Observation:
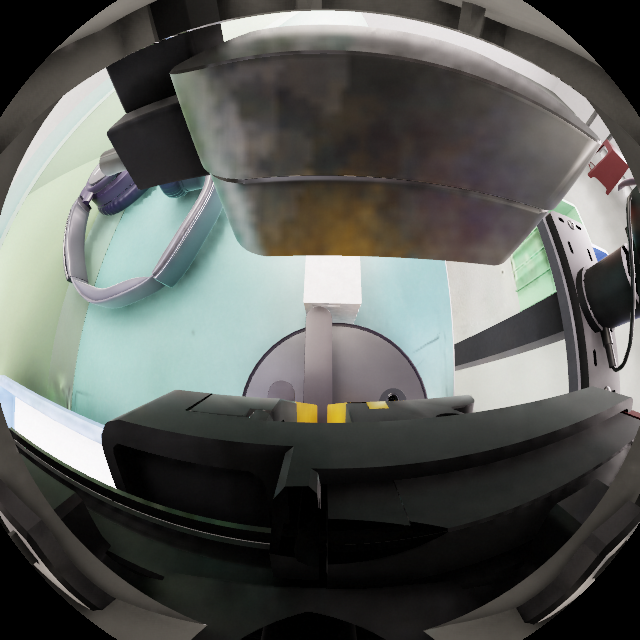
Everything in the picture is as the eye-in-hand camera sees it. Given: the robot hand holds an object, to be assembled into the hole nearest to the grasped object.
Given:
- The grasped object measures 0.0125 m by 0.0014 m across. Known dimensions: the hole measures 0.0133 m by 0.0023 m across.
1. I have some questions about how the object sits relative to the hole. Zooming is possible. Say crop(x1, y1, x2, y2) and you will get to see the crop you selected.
crop(260, 290, 360, 390)
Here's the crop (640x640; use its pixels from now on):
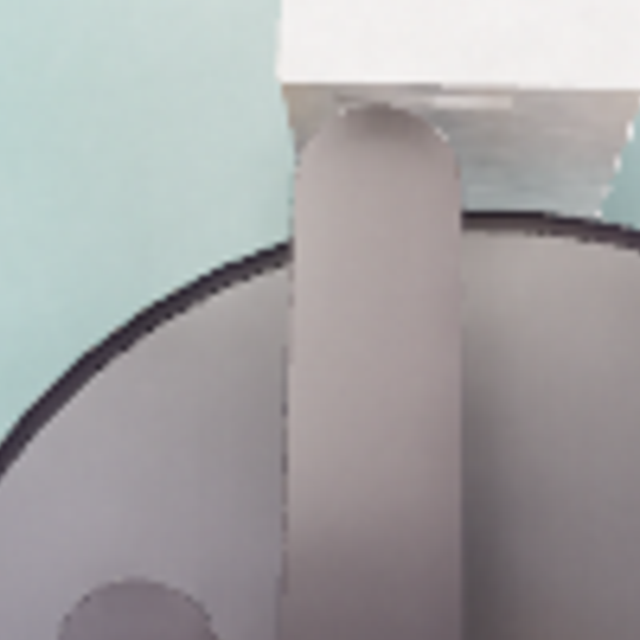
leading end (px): [378, 108]
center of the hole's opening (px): [423, 100]
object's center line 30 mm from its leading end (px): [372, 504]
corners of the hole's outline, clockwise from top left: [334, 93], [513, 97], [511, 107], [335, 103]
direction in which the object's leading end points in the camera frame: [0.01, -0.93, 0.37]
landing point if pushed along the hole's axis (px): [378, 100]
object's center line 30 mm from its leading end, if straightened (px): [366, 509]

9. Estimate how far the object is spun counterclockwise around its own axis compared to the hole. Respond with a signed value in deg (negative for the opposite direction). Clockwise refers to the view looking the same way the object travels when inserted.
-3

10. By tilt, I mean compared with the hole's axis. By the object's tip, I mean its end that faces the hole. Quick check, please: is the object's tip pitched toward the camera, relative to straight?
No
